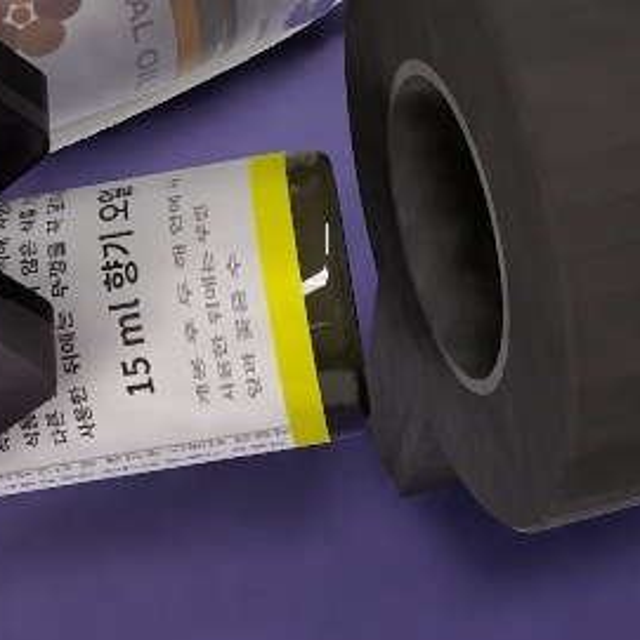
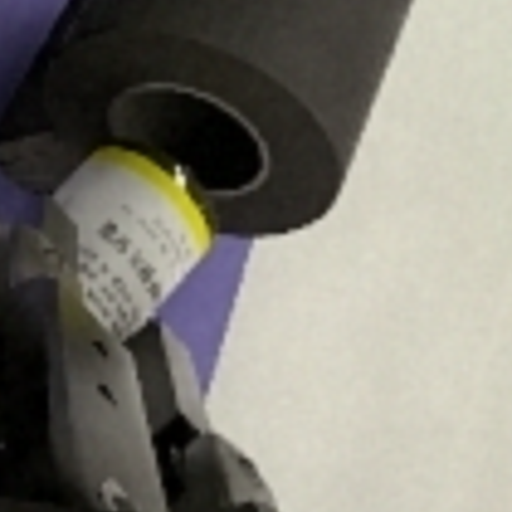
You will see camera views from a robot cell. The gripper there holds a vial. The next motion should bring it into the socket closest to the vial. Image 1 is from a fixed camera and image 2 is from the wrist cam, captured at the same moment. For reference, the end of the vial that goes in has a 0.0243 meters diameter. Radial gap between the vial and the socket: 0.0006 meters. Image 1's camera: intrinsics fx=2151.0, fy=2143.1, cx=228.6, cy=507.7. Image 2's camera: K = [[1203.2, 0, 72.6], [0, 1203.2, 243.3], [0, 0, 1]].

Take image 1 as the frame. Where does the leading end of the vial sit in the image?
(352, 289)
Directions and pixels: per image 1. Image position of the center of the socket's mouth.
(444, 229)
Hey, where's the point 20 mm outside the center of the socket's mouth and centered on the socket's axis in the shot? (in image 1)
(208, 286)
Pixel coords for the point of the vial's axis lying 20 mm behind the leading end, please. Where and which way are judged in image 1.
(111, 329)
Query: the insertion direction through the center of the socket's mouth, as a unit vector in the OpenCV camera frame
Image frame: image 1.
[0.96, -0.25, 0.15]
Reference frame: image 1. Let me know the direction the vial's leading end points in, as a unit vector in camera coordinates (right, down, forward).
[0.98, -0.15, -0.08]
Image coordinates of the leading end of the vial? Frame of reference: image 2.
(160, 190)
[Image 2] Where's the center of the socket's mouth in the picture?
(187, 142)
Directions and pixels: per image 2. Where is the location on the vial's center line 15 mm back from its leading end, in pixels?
(104, 252)
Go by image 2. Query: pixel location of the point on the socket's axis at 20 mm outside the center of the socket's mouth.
(141, 239)
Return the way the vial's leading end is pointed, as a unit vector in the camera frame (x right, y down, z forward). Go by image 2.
[0.62, -0.67, 0.40]
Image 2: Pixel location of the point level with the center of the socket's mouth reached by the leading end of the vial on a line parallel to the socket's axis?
(178, 152)
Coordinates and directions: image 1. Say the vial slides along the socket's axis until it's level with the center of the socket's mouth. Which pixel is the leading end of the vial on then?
(446, 266)
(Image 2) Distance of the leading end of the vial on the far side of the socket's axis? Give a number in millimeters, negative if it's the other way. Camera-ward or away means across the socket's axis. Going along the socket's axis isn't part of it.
3.6
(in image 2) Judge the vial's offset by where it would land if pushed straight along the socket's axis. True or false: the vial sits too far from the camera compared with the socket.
True
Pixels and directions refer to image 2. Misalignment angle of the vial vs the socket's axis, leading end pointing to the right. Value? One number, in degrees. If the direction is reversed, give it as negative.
15
